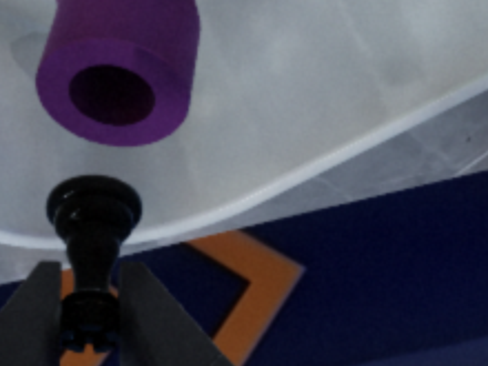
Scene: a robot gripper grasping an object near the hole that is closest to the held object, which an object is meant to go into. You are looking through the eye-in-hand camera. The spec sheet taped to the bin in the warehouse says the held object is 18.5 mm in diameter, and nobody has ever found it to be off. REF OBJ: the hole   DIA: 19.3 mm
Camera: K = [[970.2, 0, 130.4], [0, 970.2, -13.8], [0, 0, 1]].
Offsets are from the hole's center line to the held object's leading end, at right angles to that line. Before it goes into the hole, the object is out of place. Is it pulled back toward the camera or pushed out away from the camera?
Pulled back

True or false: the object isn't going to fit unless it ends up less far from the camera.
False

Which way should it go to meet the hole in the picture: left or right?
Left

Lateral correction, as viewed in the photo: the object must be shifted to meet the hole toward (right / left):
Left

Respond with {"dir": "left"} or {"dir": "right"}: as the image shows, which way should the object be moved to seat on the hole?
{"dir": "left"}

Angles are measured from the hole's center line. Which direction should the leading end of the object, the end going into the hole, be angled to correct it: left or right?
right

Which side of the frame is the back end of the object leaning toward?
Right

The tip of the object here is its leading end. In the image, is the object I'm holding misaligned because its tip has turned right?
No
